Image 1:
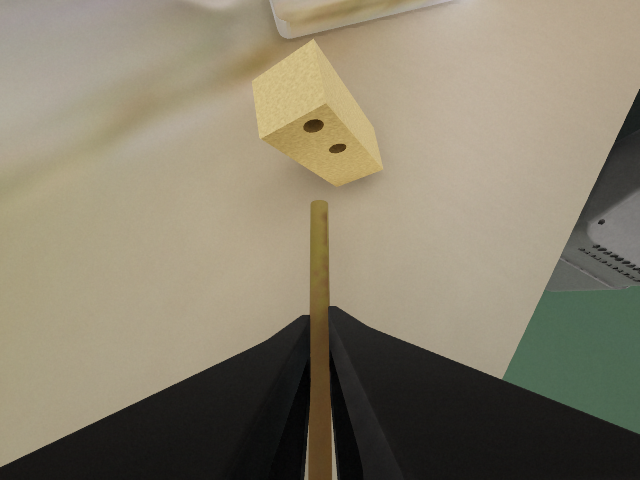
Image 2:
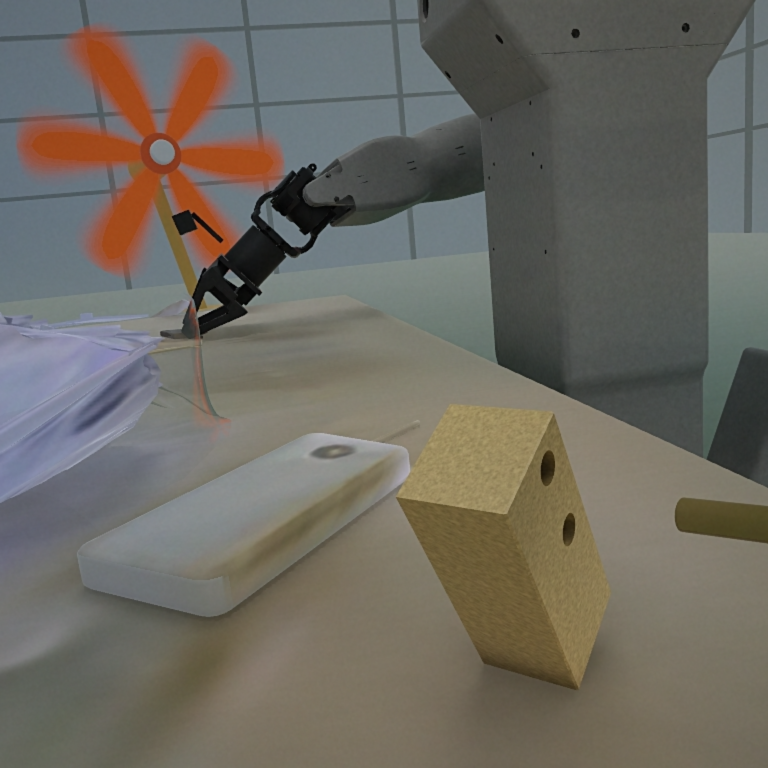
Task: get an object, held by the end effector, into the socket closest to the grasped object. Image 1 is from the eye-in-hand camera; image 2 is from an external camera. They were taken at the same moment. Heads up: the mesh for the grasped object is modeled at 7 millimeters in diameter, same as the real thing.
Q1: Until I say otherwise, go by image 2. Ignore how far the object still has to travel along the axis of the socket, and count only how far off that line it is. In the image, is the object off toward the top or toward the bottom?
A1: Bottom

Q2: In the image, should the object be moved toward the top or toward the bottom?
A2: Top

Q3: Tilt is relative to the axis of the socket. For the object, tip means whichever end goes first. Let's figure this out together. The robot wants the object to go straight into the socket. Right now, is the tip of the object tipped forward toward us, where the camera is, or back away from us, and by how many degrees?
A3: Back away from us, 11 degrees.

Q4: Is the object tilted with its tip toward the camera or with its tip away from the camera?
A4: It's tilted 11° with its tip away from the camera.
